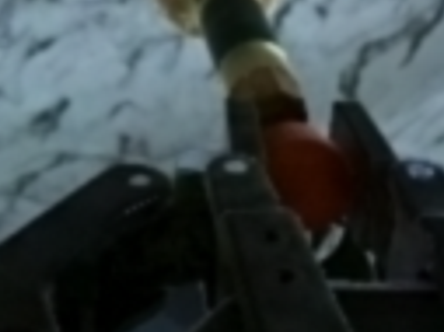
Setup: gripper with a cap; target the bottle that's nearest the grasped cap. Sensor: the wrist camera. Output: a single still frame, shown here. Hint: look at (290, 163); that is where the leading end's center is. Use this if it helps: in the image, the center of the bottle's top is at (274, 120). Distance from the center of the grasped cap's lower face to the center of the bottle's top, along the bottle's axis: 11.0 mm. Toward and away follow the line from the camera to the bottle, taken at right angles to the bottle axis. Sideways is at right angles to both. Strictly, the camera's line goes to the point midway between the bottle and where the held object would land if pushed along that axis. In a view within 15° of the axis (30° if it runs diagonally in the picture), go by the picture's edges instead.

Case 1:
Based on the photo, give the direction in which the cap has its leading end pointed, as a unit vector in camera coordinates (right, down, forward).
[-0.05, -0.20, 0.98]
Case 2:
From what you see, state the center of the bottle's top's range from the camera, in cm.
17.3 cm
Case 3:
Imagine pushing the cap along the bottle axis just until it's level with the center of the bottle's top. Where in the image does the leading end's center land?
(279, 136)
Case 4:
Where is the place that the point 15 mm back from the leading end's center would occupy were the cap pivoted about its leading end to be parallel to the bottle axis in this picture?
(307, 205)
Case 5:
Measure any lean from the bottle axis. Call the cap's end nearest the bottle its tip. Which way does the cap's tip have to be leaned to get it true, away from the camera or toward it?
Toward
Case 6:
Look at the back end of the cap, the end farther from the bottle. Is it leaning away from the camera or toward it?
Toward it
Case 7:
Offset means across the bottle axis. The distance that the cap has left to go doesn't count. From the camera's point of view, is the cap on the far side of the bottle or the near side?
The far side
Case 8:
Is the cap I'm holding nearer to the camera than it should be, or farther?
It's farther than it should be.
